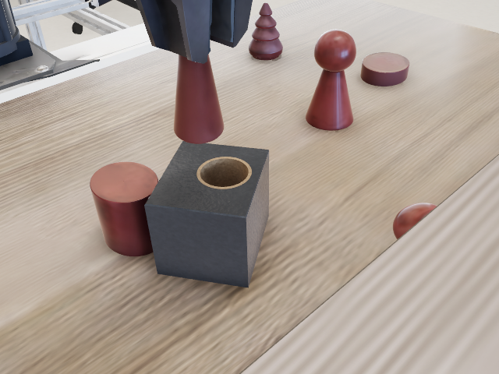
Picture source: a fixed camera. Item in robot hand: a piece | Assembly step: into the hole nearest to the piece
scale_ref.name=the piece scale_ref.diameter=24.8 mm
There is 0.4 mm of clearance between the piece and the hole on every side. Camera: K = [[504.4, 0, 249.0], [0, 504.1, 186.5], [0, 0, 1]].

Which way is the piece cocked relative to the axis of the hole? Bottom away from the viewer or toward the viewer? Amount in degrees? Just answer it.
away, 10°
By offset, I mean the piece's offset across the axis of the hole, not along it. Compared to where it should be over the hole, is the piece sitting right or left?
left
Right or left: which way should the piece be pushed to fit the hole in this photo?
It should be pushed to the right.
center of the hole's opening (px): [224, 172]
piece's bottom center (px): [198, 127]
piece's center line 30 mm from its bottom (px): [195, 76]
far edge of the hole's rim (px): [222, 158]
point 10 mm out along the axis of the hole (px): [223, 156]
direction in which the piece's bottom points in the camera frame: [-0.02, 0.67, 0.74]
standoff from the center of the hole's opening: 29 mm
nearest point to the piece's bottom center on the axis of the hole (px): [221, 125]
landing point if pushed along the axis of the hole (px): [203, 173]
